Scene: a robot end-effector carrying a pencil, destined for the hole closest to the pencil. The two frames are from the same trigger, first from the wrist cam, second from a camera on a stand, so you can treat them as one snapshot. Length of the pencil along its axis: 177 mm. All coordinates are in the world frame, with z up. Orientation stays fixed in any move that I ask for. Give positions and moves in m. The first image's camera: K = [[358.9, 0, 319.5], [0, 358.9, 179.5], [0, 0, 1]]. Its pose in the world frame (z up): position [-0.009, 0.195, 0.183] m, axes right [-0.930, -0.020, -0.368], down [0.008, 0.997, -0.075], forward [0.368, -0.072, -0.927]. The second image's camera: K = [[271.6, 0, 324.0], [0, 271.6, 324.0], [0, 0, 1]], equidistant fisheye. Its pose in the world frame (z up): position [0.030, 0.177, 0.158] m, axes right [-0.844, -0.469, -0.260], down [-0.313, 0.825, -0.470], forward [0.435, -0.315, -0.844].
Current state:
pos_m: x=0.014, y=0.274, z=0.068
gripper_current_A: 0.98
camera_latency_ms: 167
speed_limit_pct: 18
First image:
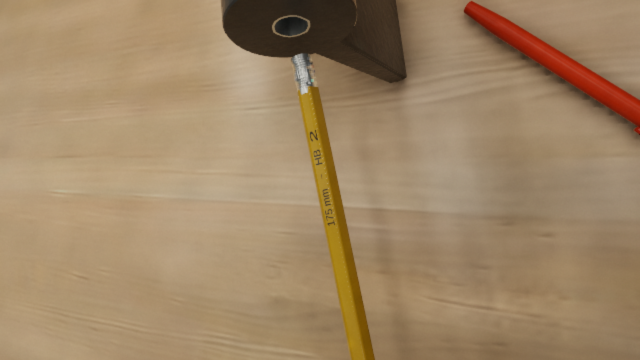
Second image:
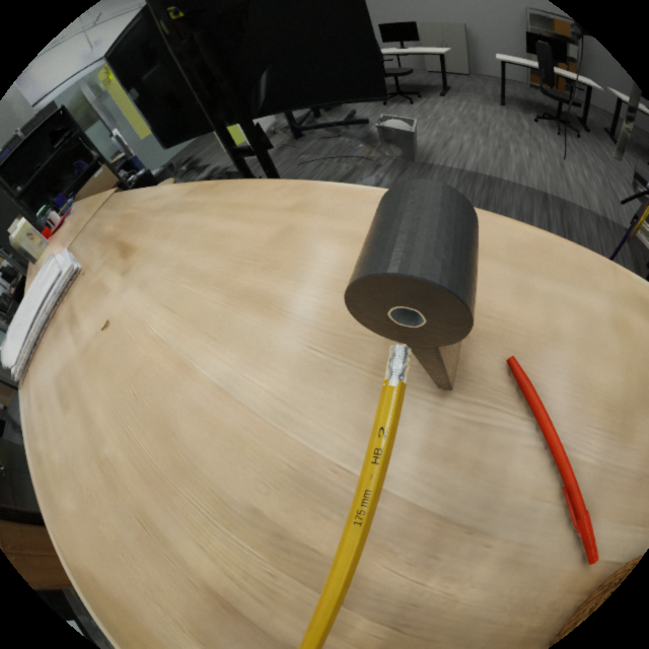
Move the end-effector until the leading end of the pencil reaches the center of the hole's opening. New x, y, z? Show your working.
Now at x=0.014, y=0.274, z=0.068
Move by x=0.001, y=-0.009, z=0.006
x: 0.014 + 0.001 = 0.015
y: 0.274 - 0.009 = 0.265
z: 0.068 + 0.006 = 0.074
So: x=0.015, y=0.265, z=0.074
